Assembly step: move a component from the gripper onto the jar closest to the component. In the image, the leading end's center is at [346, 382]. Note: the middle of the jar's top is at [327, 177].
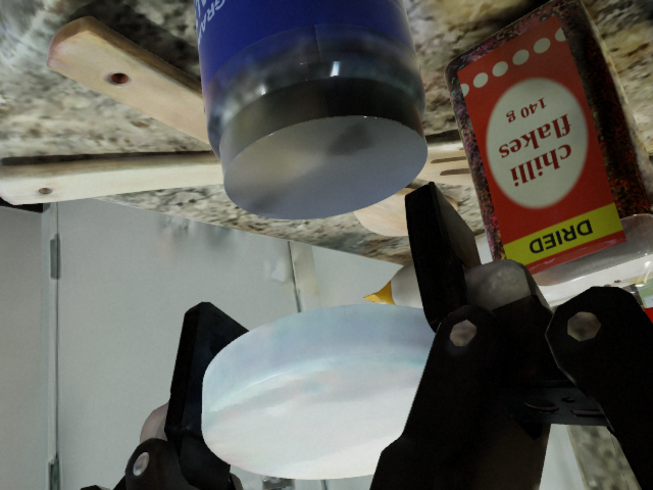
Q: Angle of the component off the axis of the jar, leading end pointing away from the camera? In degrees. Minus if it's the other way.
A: +19

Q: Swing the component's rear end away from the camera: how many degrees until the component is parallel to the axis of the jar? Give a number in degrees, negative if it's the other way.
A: +19

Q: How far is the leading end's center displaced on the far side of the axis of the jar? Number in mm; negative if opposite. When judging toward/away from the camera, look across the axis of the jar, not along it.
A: -8.5

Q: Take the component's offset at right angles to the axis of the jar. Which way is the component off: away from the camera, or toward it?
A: toward

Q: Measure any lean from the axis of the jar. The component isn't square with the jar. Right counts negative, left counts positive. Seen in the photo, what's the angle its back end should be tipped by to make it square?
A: -3°

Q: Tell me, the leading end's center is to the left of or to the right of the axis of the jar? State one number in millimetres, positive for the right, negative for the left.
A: -4.5

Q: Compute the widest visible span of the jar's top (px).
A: 208

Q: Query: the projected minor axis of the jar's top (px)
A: 97

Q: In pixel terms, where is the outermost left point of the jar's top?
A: [225, 195]

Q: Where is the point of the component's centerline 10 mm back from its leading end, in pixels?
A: [350, 423]

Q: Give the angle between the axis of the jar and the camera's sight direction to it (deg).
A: 63

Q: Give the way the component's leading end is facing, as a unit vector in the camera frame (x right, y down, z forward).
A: [-0.08, -0.77, 0.64]

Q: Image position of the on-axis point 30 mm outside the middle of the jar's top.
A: [345, 276]

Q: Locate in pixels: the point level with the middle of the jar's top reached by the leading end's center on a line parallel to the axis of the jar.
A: [308, 165]
